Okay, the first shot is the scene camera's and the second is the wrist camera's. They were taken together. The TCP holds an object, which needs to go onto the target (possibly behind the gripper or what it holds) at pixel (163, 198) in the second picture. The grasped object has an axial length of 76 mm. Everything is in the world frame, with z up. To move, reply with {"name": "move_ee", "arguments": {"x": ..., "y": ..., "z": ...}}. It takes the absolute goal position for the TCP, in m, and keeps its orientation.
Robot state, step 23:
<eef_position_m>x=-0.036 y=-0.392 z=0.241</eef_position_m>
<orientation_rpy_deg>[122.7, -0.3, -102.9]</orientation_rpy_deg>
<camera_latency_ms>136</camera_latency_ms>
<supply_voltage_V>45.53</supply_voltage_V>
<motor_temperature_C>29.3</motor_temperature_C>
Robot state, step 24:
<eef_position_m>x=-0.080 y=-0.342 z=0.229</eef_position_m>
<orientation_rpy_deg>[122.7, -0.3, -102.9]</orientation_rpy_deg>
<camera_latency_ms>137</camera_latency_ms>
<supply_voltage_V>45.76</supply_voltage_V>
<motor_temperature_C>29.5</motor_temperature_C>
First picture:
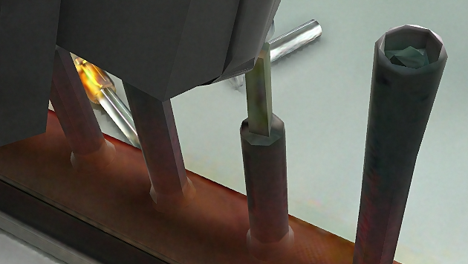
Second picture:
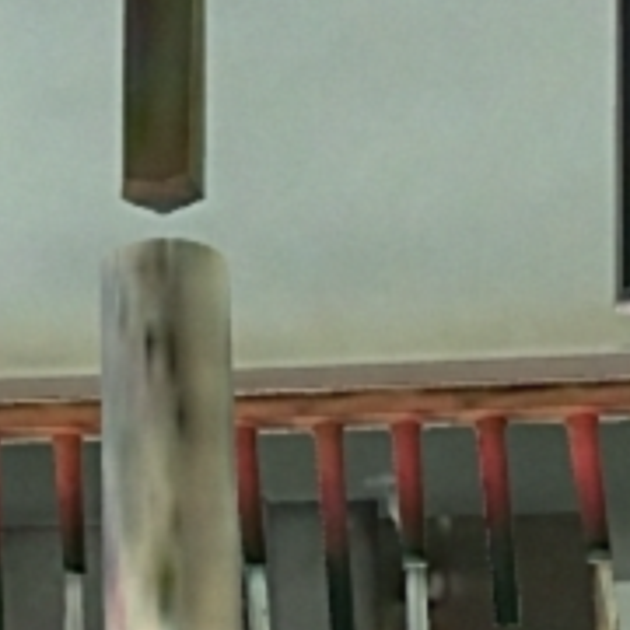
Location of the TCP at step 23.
x=-0.036 y=-0.392 z=0.241
